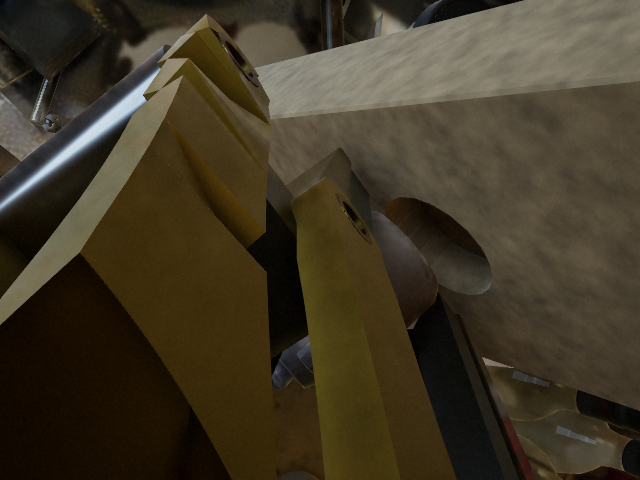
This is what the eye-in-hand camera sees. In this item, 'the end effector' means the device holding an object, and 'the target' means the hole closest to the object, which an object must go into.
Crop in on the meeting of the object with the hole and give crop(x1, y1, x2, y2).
crop(300, 120, 570, 390)
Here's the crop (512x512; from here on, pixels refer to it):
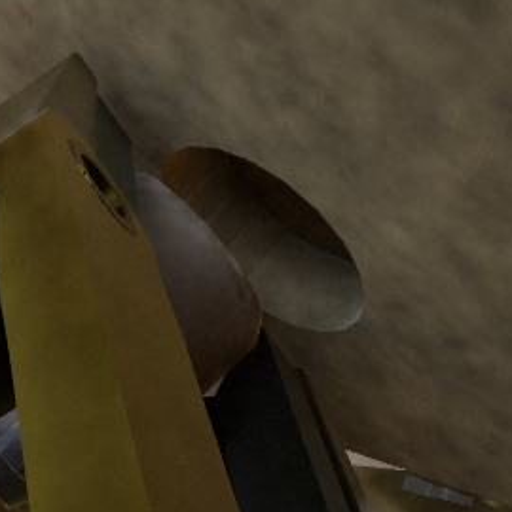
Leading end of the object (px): (181, 244)
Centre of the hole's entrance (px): (257, 241)
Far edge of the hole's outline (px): (219, 279)
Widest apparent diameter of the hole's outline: 248 px
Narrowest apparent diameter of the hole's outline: 115 px
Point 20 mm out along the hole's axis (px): (152, 358)
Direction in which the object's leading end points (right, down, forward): [0.74, -0.65, 0.19]
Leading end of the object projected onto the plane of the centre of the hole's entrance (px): (218, 204)
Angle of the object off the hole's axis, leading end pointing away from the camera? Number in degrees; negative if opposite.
-10
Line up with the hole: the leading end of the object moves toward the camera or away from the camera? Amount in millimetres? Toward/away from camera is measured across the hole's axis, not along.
Away, 0.6 mm
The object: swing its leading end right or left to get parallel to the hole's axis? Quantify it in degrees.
Left, 5°
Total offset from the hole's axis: 6.4 mm
